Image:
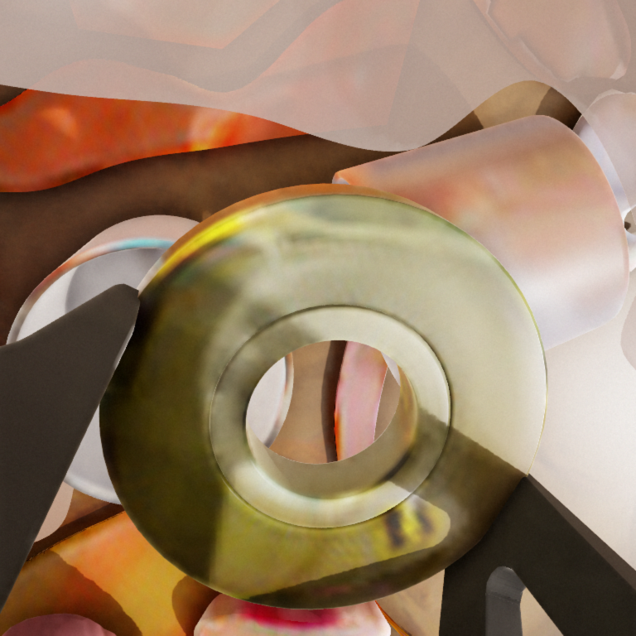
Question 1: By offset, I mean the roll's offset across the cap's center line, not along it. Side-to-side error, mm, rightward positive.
24.2 mm
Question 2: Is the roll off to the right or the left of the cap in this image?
The right
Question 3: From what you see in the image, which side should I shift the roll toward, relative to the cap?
The left
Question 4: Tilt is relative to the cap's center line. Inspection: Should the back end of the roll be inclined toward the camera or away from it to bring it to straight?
The back end should be inclined 1.9° toward the camera.
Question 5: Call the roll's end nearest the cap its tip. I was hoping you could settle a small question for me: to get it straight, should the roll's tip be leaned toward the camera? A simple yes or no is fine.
No
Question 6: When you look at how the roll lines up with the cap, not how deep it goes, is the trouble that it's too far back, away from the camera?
No
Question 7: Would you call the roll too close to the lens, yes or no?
Yes
